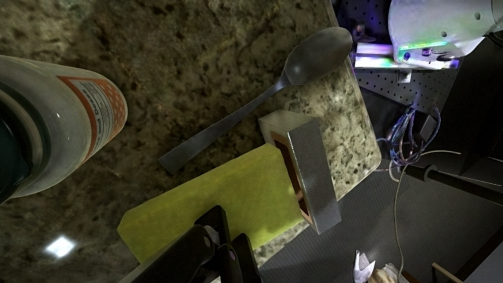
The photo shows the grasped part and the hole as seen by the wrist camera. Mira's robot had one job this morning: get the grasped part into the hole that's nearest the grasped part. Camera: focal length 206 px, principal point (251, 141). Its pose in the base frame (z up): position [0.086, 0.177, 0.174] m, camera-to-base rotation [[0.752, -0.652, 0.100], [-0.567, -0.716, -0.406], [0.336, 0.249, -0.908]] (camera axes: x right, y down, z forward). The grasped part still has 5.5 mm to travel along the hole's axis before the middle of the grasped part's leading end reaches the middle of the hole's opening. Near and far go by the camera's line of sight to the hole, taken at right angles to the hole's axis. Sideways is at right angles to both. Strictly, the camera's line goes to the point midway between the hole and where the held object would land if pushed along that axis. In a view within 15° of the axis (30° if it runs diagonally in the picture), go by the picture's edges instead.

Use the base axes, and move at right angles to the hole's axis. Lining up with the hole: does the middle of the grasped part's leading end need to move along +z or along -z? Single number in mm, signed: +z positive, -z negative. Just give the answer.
-3
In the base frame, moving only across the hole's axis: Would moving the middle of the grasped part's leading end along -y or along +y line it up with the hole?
-y
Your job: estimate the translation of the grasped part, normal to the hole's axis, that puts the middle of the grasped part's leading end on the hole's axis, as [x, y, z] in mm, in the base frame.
[-0.7, -2.2, -3.1]
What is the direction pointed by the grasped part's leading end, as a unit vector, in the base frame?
[0.96, -0.29, 0.00]
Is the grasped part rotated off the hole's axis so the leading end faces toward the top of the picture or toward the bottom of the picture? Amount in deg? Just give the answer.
0°
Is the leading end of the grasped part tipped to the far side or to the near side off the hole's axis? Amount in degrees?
0°
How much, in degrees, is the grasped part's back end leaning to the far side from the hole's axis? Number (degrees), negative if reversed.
0
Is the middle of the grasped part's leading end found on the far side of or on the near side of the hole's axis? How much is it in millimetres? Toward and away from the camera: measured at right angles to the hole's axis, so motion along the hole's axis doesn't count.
Hard to tell from this view: somewhere between 12 mm to the near side and 0 mm. I'd look again from closer, or from another side.
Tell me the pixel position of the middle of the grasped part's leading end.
(287, 181)
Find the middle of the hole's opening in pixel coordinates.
(292, 178)
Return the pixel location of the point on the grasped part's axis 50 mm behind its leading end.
(231, 211)
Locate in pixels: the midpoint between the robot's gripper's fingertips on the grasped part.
(221, 229)
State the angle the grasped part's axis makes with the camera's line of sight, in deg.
74°
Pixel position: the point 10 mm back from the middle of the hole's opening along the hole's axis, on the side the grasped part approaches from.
(281, 184)
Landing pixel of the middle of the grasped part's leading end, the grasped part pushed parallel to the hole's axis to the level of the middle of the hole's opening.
(293, 178)
